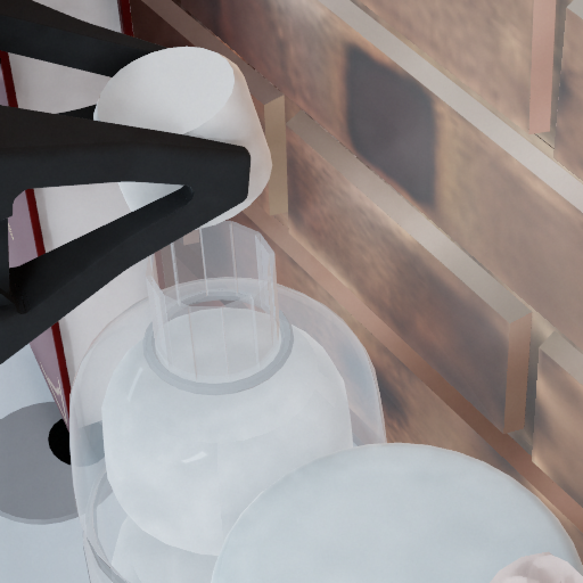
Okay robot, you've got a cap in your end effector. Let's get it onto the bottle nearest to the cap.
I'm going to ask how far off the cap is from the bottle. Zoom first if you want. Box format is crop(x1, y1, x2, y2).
crop(10, 70, 350, 410)
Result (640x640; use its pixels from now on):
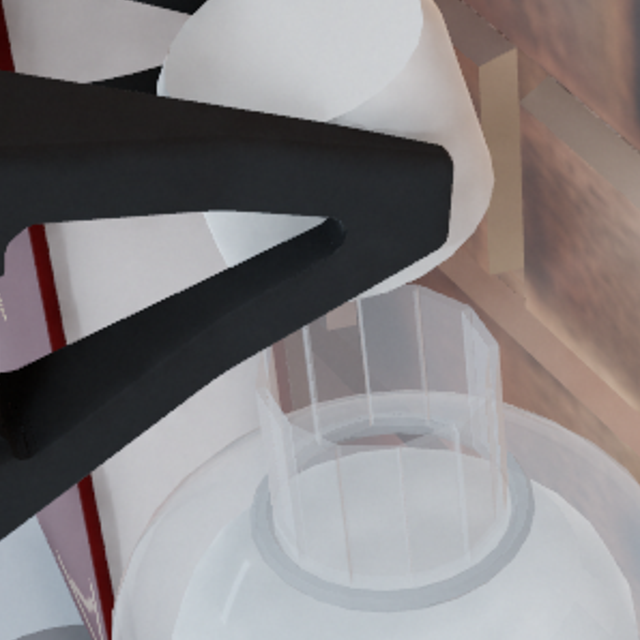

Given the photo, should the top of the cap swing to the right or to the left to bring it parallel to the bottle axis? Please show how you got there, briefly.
Lower end at [354, 202]
20 mm back along its center line: [310, 95]
If it were straight, that would be at [342, 87]
The difference has a component of 32.9 px to the left
At about 7.86 px/mm, that's 32.9 / 7.86 = 4.2 mm
Its top leans asin(4.2 / 20) = 12° that way, so its lower end points to the right
So: right

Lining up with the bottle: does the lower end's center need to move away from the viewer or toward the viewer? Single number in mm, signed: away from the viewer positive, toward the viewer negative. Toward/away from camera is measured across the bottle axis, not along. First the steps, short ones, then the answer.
Lower end at [354, 202], bottle at [377, 366]
Gap along the axis ≈ 14.7 mm
Pushed straight on, it lands at [363, 283]
Its miss has a component of 83.4 px away from the viewer
Scale that way ≈ 5.22 px/mm
Offset = 83.4 / 5.22 = 16.0 mm
So: -16.0

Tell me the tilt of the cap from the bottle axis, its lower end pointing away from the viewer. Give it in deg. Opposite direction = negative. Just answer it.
1
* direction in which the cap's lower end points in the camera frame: [0.25, 0.64, 0.73]
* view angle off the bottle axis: 45°
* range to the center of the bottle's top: 47.6 cm
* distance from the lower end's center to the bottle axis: 16.0 mm
